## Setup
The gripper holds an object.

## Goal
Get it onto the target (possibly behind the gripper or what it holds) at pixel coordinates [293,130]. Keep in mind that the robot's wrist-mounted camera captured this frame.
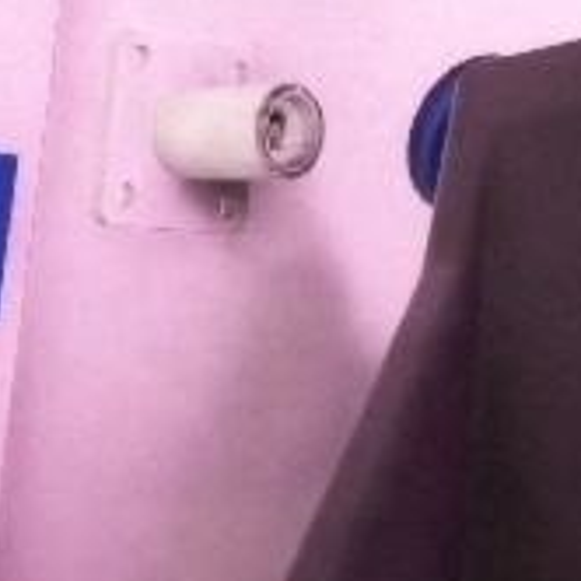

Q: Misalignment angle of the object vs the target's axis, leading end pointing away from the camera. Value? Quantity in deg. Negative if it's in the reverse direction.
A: 9

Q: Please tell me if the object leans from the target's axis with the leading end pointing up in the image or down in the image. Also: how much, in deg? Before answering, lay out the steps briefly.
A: Leading end at [471, 131]
10 mm back along its center line: [545, 178]
If it were straight, that would be at [563, 130]
The difference has a component of 48.0 px down in the image
At about 13.2 px/mm, that's 48.0 / 13.2 = 3.6 mm
Its rear end leans asin(3.6 / 10) = 21° that way, so its leading end points up in the image
So: 21 deg up

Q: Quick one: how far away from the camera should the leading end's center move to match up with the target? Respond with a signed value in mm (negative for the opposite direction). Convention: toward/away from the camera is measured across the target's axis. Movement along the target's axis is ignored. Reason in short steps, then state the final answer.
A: Leading end at [471, 131], target at [293, 130]
Gap along the axis ≈ 21.7 mm
Pushed straight on, it lands at [294, 134]
Its miss has a component of 1.5 px farther from the camera
Scale that way ≈ 8.19 px/mm
Offset = 1.5 / 8.19 = 0.2 mm
So: -0.2

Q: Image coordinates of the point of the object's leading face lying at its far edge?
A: [533, 135]
